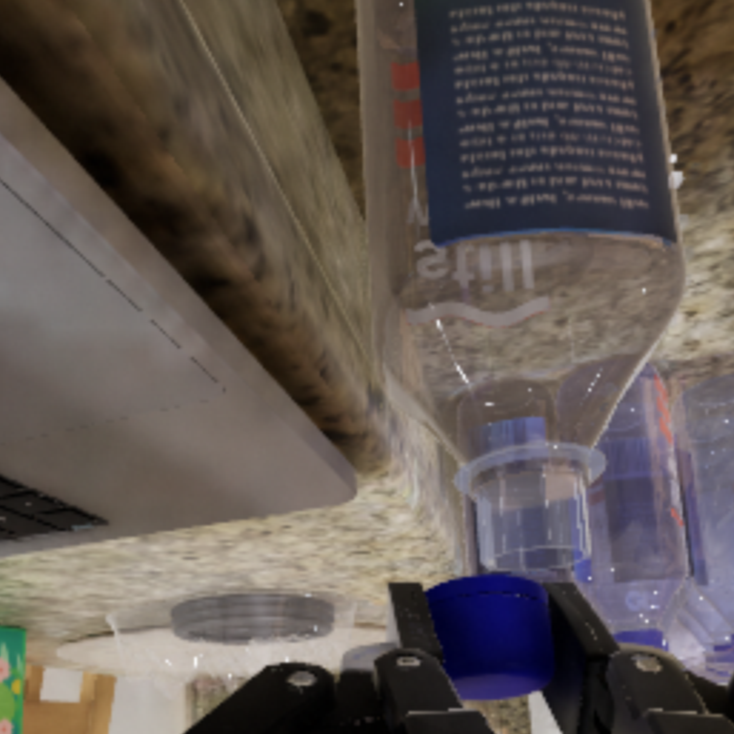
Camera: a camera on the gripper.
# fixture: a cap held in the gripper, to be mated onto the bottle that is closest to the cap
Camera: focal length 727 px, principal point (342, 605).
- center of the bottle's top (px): (535, 559)
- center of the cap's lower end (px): (481, 599)
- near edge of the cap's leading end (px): (476, 574)
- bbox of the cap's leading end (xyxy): [416, 574, 547, 621]
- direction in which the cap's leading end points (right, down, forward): [0.00, -0.93, 0.36]
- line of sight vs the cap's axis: 69 degrees
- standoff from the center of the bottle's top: 6.8 mm
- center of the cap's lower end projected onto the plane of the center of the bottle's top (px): (478, 570)
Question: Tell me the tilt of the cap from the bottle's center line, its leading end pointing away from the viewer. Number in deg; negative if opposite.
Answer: 11
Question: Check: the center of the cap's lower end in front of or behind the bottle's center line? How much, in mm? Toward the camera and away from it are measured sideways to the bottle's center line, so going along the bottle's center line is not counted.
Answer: Can't tell exactly from this view: somewhere between 4.0 mm in front and 8.0 mm behind. I'd look again from closer, or from another side.
